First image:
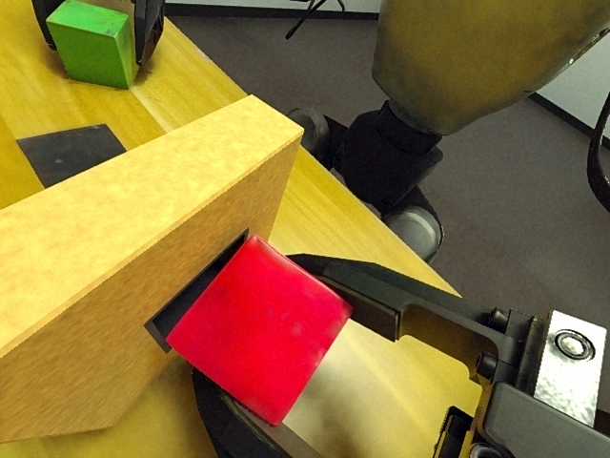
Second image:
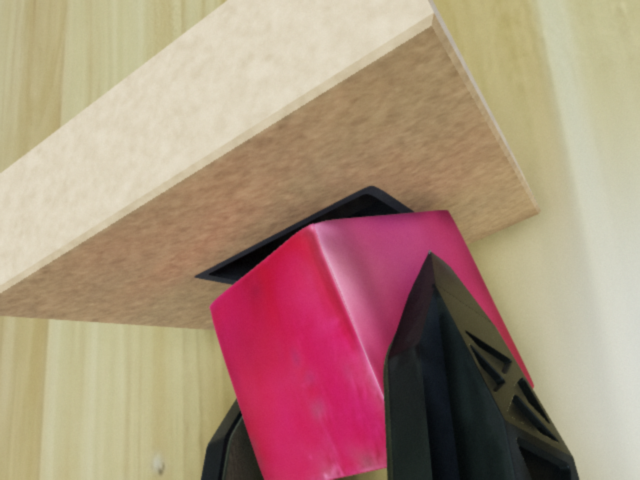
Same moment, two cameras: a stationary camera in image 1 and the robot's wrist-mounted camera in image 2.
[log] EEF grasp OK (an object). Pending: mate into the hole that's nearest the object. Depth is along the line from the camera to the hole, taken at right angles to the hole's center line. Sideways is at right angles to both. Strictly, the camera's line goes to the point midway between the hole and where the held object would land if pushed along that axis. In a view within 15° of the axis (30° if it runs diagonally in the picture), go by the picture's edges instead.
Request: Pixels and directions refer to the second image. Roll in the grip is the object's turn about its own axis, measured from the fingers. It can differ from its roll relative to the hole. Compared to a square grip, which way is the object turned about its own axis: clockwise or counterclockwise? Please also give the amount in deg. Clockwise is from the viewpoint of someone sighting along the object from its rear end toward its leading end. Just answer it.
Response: counterclockwise, 7°
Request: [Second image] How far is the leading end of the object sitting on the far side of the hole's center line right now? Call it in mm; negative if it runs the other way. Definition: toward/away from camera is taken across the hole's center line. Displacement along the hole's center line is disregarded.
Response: -10
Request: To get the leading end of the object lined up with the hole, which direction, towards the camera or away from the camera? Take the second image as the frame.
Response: away
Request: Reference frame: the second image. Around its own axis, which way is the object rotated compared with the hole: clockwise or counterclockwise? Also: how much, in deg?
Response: counterclockwise, 22°
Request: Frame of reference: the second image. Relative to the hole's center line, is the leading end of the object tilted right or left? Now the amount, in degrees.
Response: left, 4°
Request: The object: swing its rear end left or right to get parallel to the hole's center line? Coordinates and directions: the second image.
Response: left
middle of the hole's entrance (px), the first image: (206, 292)
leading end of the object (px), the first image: (221, 282)
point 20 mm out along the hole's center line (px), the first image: (247, 324)
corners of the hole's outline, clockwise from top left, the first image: (151, 320), (246, 231), (237, 277), (170, 349)
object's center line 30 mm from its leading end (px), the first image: (287, 333)
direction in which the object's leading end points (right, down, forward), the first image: [-0.79, -0.61, 0.01]
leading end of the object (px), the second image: (328, 256)
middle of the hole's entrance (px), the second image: (330, 253)
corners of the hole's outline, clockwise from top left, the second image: (207, 274), (368, 191), (434, 234), (304, 294)
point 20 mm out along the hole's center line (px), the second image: (356, 335)
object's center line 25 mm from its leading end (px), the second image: (373, 369)
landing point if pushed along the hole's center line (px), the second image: (322, 239)
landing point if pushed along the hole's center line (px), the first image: (213, 276)
